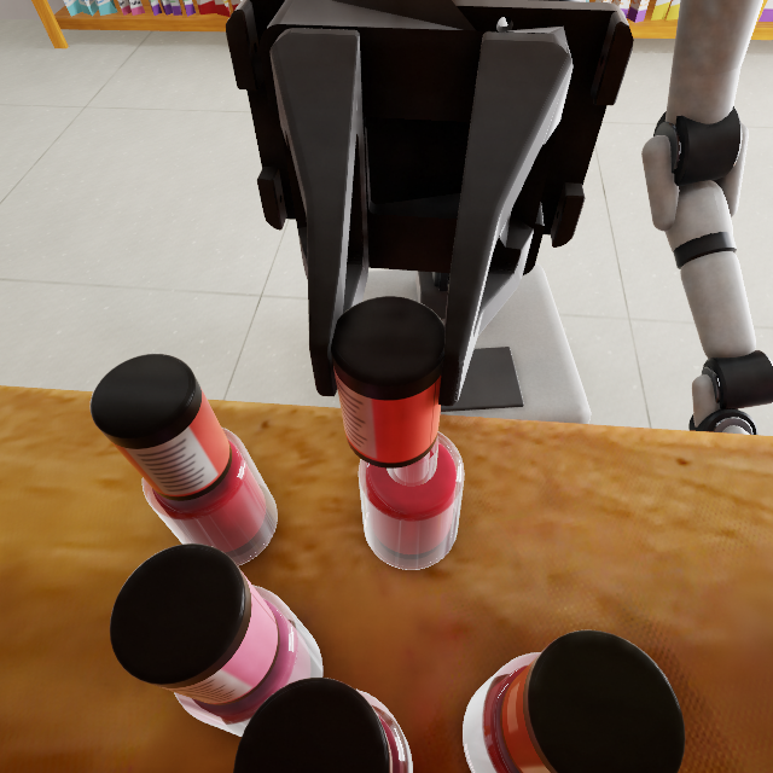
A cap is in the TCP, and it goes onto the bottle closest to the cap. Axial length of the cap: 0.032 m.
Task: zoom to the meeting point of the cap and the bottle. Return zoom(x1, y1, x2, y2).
zoom(290, 310, 480, 500)
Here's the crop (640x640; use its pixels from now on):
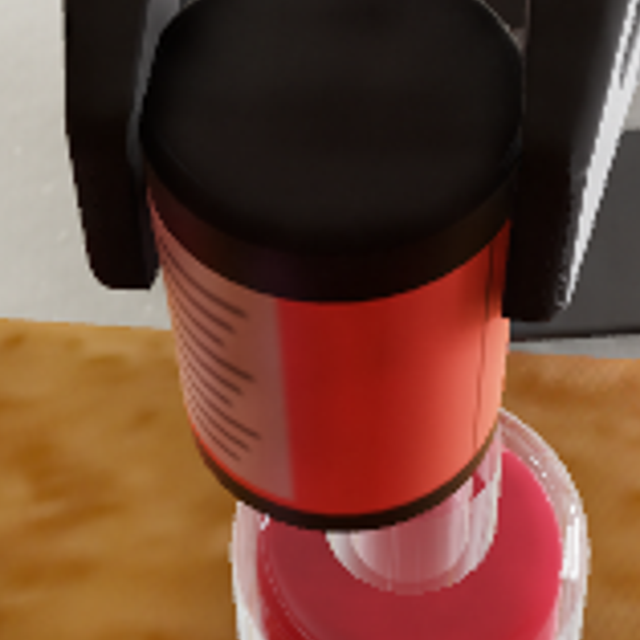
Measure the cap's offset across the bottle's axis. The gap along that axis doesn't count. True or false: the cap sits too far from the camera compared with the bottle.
True
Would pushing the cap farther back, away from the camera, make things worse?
Yes
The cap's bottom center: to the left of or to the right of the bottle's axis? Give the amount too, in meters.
Left, 0.005 m
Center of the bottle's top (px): (410, 439)
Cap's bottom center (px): (343, 393)
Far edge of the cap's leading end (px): (342, 266)
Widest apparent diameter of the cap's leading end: 313 px
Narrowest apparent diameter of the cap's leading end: 265 px
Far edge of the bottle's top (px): (408, 361)
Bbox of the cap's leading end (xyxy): [186, 267, 499, 533]
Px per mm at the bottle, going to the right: 14.1
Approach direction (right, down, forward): [0.03, 0.59, 0.81]
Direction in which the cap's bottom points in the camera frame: [0.02, 0.60, 0.80]
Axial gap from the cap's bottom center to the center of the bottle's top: 0.005 m
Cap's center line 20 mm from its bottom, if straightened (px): (335, 217)
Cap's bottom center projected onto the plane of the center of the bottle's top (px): (345, 431)
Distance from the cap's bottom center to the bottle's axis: 0.005 m
